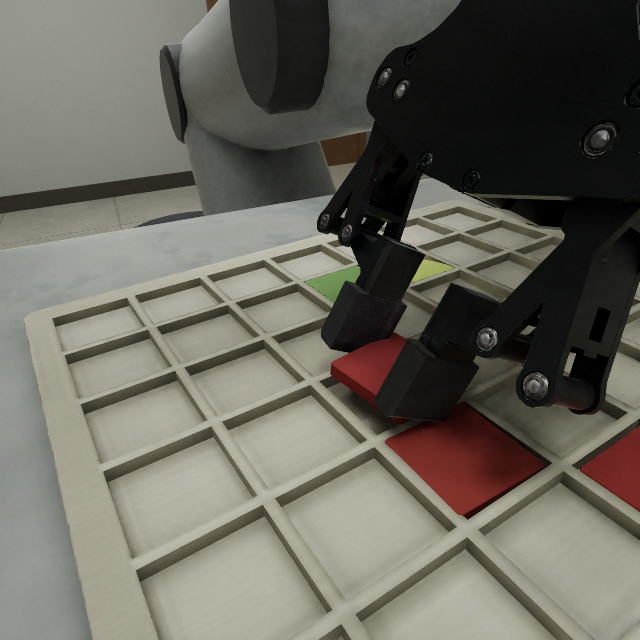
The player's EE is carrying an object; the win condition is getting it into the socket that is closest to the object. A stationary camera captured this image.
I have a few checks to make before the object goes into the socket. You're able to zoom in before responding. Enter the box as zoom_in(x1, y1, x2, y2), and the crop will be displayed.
zoom_in(290, 220, 580, 510)
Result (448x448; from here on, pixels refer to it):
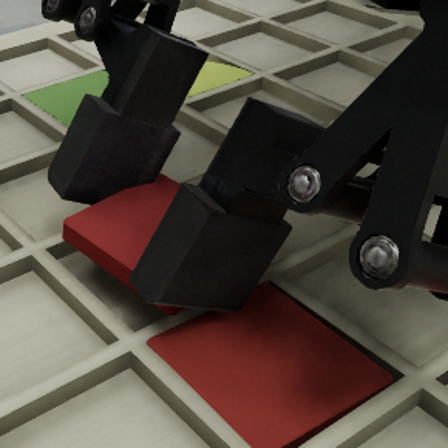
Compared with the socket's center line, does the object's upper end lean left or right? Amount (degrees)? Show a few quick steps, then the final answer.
Leading end at (163, 245)
10 mm back along its center line: (171, 198)
If it were straight, that would be at (165, 197)
The difference has a component of 5.8 px right
At about 6.03 px/mm, that's 5.8 / 6.03 = 1.0 mm
Its upper end leans asin(1.0 / 10) = 6° that way, so its leading end points left
Answer: 6 degrees right
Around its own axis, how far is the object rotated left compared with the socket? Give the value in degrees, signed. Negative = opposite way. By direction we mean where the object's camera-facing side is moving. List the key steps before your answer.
Across its leading end, its midline runs from (111, 211) to (222, 283)
Matched to the socket, that would run from (119, 208) to (214, 288)
So it's rolled about 9° right
Answer: -9
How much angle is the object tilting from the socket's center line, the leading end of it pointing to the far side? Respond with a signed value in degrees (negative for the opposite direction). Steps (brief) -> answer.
Leading end at (163, 245)
10 mm back along its center line: (171, 198)
If it were straight, that would be at (165, 197)
The difference has a component of 0.0 px to the near side
At about 3.27 px/mm, that's 0.0 / 3.27 = 0.0 mm
Its upper end leans asin(0.0 / 10) = 0° that way
Answer: 0
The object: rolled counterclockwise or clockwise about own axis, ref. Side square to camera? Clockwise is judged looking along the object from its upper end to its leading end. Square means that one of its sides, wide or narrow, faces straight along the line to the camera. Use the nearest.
Clockwise
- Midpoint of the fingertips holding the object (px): (138, 231)
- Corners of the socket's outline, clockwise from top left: (43, 248), (158, 201), (257, 270), (134, 333)
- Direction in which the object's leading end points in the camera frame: [-0.05, 0.86, 0.51]
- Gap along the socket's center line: 3.4 mm
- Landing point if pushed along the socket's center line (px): (163, 260)
